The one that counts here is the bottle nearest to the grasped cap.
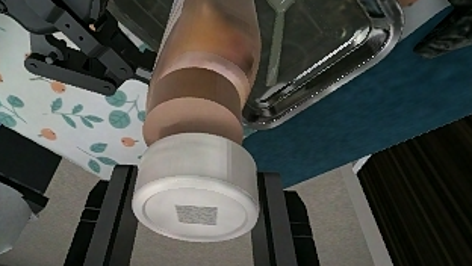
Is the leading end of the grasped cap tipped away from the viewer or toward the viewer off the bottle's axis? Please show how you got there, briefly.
If it were straight, the grasped cap would be seen about 52° from end-on
It's seen about 54° from end-on
Its back end leans 54 - 52 = 2° away from the viewer, so its leading end points toward the viewer
So: toward
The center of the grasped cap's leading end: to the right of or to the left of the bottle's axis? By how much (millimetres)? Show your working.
Leading end at (197, 171), bottle at (192, 137)
Gap along the axis ≈ 9.3 mm
Pushed straight on, it lands at (198, 152)
Its miss has a component of 7.8 px to the right
Scale that way ≈ 2.68 px/mm
Offset = 7.8 / 2.68 = 2.9 mm
So: right, 2.9 mm
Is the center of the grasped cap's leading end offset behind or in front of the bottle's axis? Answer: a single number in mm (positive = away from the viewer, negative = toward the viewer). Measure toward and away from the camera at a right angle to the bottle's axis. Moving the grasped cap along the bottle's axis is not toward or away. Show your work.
Leading end at (197, 171), bottle at (192, 137)
Gap along the axis ≈ 9.3 mm
Pushed straight on, it lands at (198, 152)
Its miss has a component of 13.7 px away from the viewer
Scale that way ≈ 1.82 px/mm
Offset = 13.7 / 1.82 = 7.5 mm
So: 7.5
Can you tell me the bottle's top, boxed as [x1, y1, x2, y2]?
[142, 97, 242, 169]
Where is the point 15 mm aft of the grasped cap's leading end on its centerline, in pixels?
(194, 208)
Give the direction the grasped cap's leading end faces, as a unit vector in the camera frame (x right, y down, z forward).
[0.11, -0.74, 0.67]
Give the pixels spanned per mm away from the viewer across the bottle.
1.9
